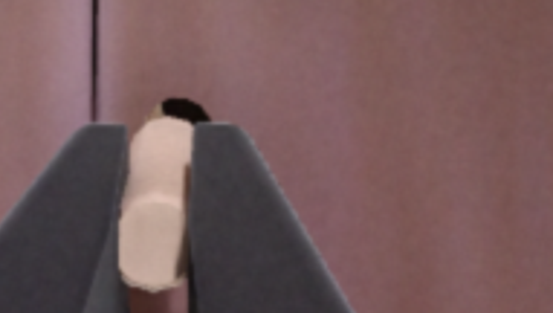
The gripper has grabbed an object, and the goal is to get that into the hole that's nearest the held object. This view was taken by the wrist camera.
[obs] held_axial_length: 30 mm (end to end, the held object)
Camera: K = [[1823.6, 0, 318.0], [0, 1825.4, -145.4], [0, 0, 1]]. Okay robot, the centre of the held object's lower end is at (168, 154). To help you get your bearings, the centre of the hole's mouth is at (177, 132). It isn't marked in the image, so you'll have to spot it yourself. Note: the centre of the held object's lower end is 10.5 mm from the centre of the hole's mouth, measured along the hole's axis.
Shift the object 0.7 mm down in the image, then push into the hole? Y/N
No. Tilt the object's back end 4° left and 4° down in the image, pivoting on its leading end. Then make that move, and slide it straight in.
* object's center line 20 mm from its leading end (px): (159, 208)
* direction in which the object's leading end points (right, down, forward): [-0.06, 0.00, 1.00]
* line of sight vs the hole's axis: 14°
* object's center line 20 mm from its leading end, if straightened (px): (134, 231)
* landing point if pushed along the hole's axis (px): (182, 123)
